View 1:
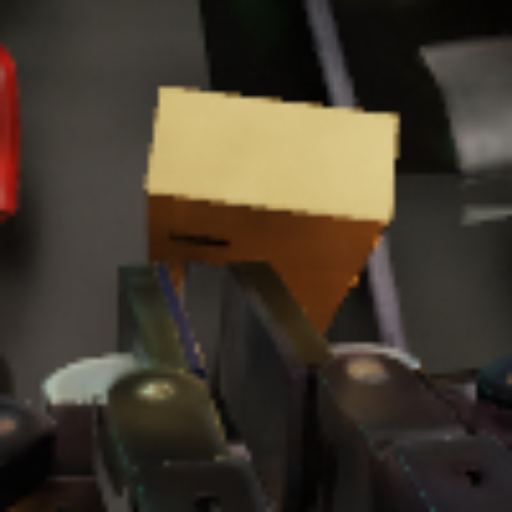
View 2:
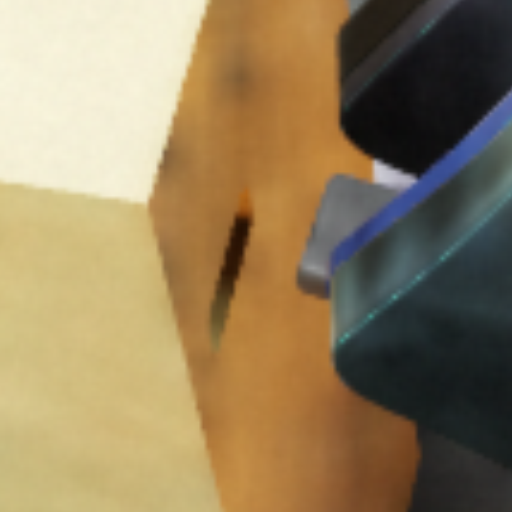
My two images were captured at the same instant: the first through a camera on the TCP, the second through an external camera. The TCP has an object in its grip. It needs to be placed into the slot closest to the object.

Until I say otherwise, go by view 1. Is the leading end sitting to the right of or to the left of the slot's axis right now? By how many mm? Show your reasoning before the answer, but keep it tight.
Leading end at [211, 264], slot at [199, 240]
Gap along the axis ≈ 4.2 mm
Pushed straight in, it lands at [214, 238]
Its miss has a component of 14.5 px to the right
Scale that way ≈ 6.32 px/mm
Offset = 14.5 / 6.32 = 2.3 mm
Final answer: 2.3 mm right
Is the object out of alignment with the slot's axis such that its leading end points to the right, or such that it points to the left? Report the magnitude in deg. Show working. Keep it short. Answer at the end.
Leading end at [211, 264]
10 mm back along its center line: [199, 327]
If it were straight, that would be at [202, 325]
The difference has a component of 2.8 px to the left
At about 6.47 px/mm, that's 2.8 / 6.47 = 0.4 mm
Its tail end leans asin(0.4 / 10) = 2° that way, so its leading end points to the right
Final answer: 2° right
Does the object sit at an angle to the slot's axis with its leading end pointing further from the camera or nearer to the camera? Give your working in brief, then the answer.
If it were straight, the object would be seen about 72° from end-on
It's seen about 85° from end-on
Its tail end leans 85 - 72 = 13° further from the camera, so its leading end points nearer to the camera
Final answer: nearer
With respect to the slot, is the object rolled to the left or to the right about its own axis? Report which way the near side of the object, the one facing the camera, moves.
right
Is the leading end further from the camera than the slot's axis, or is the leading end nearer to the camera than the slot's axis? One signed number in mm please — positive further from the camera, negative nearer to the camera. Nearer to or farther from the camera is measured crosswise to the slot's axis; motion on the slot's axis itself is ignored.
-1.7
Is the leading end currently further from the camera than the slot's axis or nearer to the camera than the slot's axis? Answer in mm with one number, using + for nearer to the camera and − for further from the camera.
1.7
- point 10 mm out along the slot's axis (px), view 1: [191, 300]
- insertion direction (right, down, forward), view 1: [0.19, -0.89, 0.41]
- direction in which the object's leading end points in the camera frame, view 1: [0.20, -0.96, 0.18]
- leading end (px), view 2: [310, 227]
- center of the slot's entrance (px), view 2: [230, 269]
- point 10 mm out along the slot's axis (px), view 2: [409, 297]
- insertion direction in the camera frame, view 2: [-0.93, -0.08, 0.37]
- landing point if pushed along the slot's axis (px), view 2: [236, 216]
